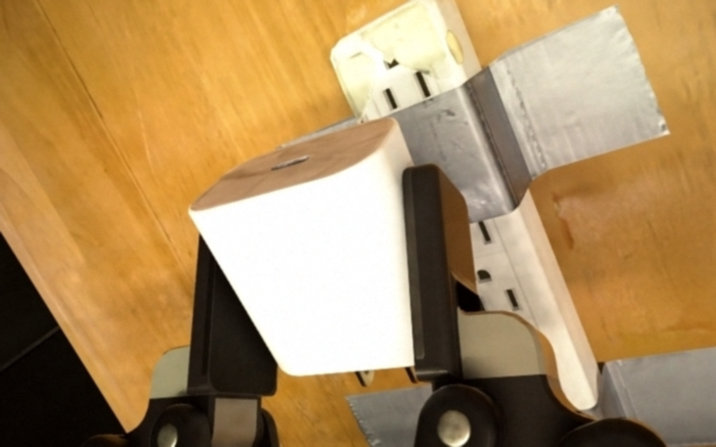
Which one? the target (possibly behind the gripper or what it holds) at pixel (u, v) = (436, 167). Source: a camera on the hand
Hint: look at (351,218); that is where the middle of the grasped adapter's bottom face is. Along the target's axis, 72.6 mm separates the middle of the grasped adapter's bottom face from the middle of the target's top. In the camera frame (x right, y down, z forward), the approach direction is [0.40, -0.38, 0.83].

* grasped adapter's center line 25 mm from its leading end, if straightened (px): (297,266)
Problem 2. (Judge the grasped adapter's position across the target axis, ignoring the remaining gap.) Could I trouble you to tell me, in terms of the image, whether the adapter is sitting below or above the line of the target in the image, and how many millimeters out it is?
Above, 10 mm
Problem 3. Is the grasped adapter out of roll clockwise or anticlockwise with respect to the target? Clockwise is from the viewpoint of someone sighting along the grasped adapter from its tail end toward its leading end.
clockwise
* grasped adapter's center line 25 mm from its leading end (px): (314,283)
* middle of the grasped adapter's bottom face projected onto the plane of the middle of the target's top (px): (438,140)
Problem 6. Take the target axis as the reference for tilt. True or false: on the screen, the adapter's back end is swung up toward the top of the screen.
False
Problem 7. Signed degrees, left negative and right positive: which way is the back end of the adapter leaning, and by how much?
+7.4°
